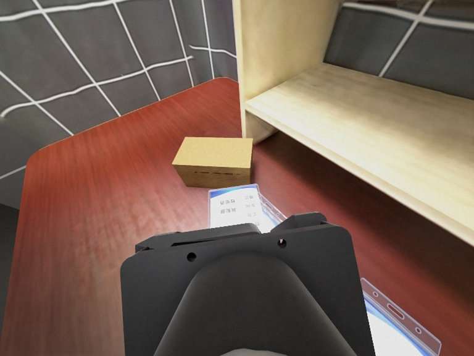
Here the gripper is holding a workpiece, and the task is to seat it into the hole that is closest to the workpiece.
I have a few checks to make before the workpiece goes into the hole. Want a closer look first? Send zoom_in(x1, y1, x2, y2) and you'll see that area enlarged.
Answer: zoom_in(180, 130, 320, 270)
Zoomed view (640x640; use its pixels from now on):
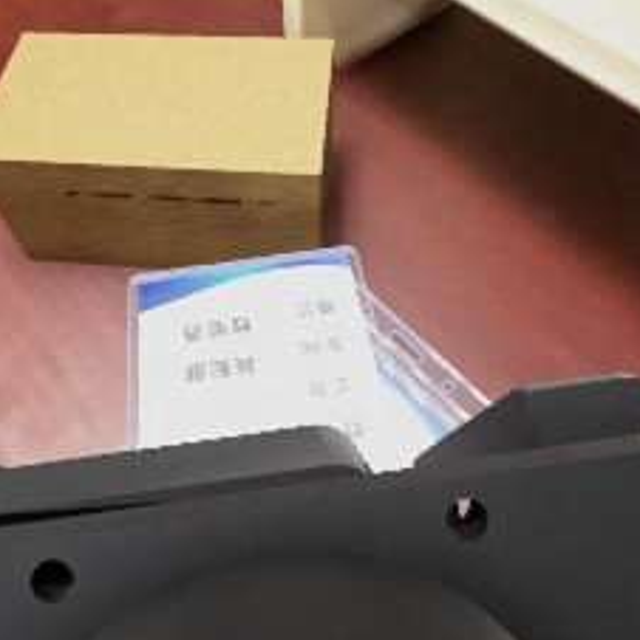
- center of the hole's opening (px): (169,198)
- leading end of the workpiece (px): (242,260)
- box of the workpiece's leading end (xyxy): [133, 243, 350, 276]
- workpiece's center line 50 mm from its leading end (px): (261,408)
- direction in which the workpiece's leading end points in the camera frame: [-0.12, -0.75, 0.66]
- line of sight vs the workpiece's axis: 52.1°
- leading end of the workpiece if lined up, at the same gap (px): (156,249)
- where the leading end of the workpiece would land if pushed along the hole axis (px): (250,207)

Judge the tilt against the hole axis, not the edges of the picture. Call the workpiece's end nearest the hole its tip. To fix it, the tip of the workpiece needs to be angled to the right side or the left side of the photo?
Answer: It needs to be angled to the right side.

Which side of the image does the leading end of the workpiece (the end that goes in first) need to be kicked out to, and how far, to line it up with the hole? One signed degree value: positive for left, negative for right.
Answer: -12.5°

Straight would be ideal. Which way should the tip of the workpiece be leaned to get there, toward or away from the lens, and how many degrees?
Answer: Toward the lens, 8.4°

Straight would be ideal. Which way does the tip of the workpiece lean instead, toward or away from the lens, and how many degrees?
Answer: Away from the lens, 8.4°

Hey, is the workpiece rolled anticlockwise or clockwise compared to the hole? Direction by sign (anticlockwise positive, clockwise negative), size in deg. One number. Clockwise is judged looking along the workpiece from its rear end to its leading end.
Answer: 0.0
